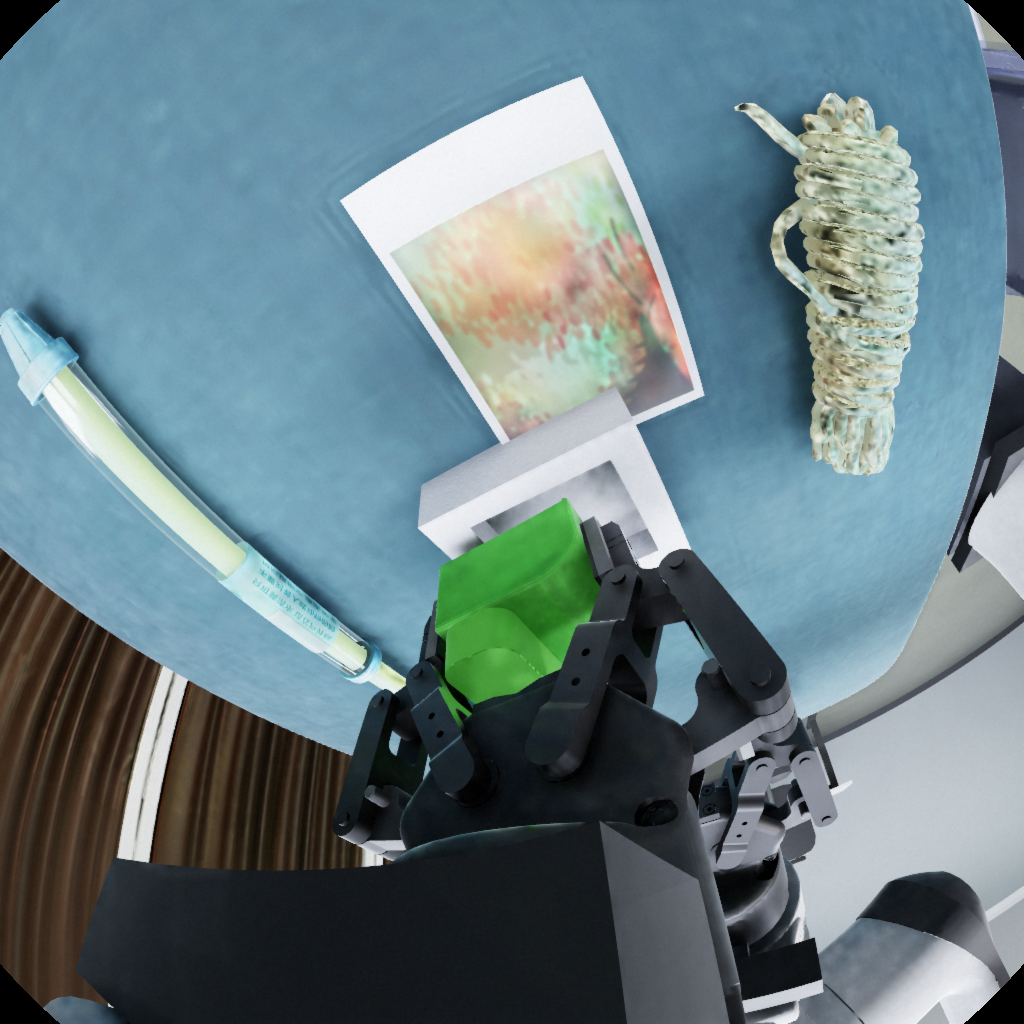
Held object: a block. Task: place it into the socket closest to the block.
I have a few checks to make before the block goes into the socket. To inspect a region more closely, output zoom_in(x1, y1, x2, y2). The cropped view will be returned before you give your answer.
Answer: zoom_in(330, 380, 800, 850)
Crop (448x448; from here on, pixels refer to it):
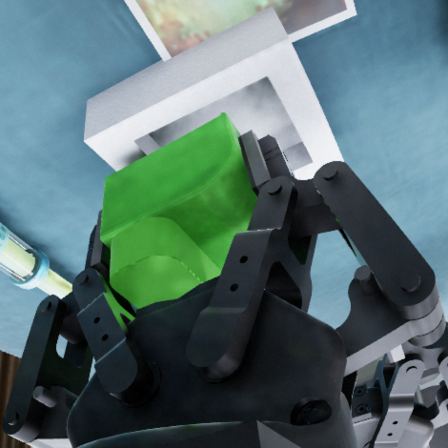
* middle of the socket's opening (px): [230, 152]
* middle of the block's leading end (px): [198, 191]
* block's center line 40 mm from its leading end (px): [208, 256]
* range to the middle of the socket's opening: 21.3 cm
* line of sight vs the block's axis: 41°
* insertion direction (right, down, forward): [-0.08, -0.69, 0.72]
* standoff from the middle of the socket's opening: 14 mm

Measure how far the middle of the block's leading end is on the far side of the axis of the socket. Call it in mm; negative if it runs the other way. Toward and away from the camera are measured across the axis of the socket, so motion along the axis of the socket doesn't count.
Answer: 7

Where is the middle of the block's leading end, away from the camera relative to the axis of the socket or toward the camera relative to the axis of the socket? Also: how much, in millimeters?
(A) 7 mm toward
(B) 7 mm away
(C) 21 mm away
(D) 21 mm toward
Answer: B

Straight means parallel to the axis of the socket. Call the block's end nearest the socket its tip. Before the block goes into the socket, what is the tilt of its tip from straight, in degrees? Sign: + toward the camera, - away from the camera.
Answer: -11°

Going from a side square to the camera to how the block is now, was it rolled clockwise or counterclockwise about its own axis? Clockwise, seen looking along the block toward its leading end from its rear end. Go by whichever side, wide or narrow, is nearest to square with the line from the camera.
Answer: counterclockwise
